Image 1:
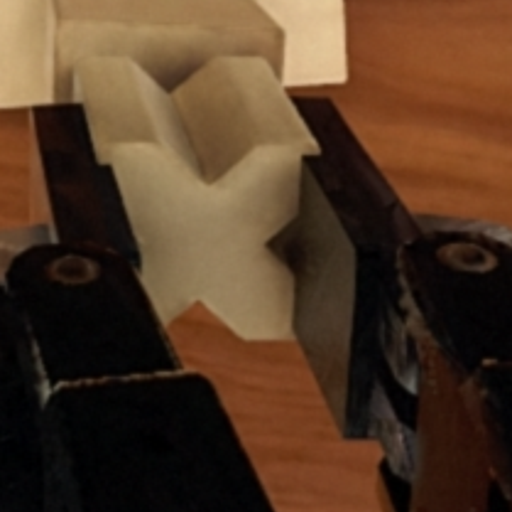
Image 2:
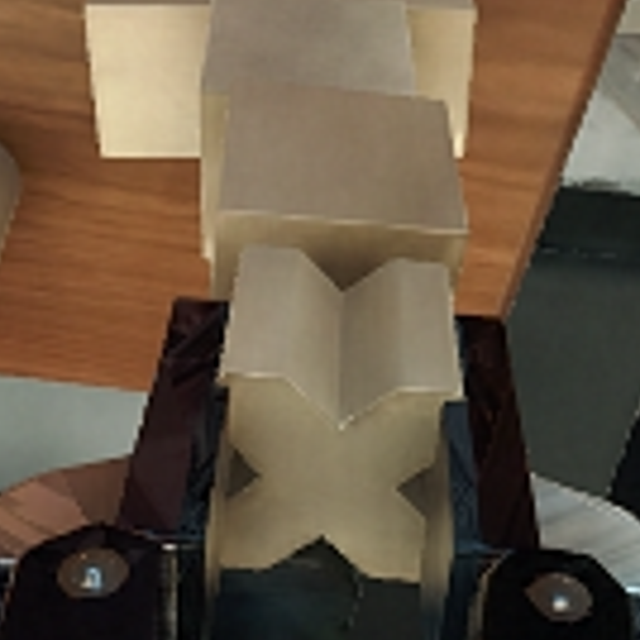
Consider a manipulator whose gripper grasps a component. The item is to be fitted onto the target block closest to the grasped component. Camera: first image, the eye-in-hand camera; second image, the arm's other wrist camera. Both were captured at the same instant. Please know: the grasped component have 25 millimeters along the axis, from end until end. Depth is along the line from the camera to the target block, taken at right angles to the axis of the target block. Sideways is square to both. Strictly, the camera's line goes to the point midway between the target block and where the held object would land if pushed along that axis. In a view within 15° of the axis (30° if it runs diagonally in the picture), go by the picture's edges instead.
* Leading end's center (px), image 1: (165,144)
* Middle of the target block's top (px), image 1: (165,135)
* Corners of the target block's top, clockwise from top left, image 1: (54,19), (288,27), (273,249), (45,239)
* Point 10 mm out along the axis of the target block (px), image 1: (174,157)
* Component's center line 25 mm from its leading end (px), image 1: (203,244)
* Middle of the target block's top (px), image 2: (330,317)
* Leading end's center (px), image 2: (335,340)
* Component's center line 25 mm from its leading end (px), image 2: (329,483)
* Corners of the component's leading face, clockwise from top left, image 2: (242,241), (450,262), (420,432), (225,415)
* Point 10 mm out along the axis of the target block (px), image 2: (331,377)
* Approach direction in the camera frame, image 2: [-0.08, -0.57, 0.82]
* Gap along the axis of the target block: 4 mm
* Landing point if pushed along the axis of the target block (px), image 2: (334,316)
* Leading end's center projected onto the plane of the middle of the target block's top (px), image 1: (161,135)

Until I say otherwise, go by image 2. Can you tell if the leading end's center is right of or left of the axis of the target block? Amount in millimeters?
Right, 1 mm

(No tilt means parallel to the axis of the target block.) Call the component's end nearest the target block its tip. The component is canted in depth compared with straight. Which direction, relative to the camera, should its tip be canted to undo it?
Toward the camera

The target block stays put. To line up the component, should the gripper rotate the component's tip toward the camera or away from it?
Rotate the tip 10° toward the camera.

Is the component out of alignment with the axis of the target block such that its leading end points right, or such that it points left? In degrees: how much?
Right, 2°

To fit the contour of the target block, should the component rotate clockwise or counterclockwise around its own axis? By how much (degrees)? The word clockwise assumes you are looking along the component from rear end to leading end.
Clockwise, 1°

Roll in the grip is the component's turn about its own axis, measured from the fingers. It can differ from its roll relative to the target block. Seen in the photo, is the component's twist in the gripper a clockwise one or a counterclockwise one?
It's a clockwise twist.
